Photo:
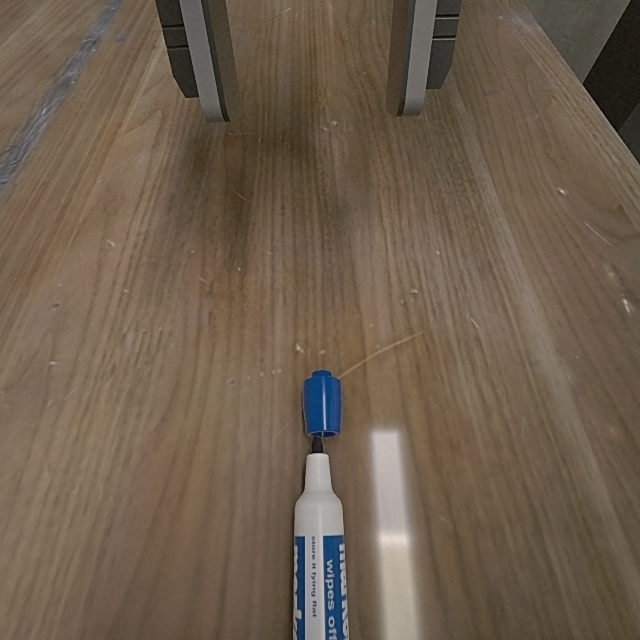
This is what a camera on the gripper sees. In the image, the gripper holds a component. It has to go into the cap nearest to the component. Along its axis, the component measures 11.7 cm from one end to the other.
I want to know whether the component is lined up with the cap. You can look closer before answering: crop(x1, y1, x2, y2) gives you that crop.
crop(260, 390, 370, 500)
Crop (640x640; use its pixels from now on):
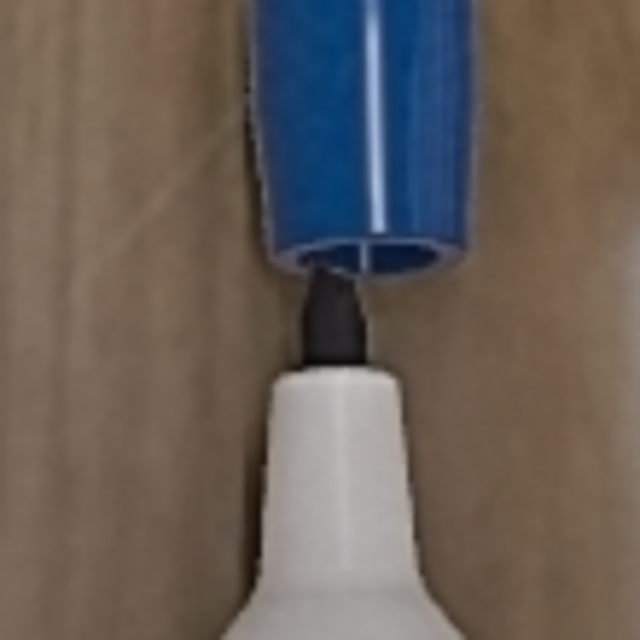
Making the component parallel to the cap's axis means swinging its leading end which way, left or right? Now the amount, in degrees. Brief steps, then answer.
Leading end at (325, 254)
20 mm back along its center line: (330, 559)
If it were straight, that would be at (330, 559)
The difference has a component of 0.2 px left
At about 14.83 px/mm, that's 0.2 / 14.83 = 0.0 mm
Its rear end leans asin(0.0 / 20) = 0° that way
=> 0°
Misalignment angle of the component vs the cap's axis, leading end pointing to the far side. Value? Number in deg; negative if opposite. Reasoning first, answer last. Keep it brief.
If it were straight, the component would be seen about 78° from end-on
It's seen about 78° from end-on
Its rear end leans 78 - 78 = 0°
=> 0
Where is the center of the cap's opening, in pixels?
(369, 259)
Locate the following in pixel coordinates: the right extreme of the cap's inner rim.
(440, 257)
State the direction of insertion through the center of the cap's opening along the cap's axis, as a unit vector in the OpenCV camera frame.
[-0.02, -0.87, 0.50]
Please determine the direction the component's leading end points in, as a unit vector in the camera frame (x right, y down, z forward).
[-0.02, -0.87, 0.50]
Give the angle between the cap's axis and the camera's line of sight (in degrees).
78°
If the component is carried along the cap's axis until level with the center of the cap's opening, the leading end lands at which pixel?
(325, 243)
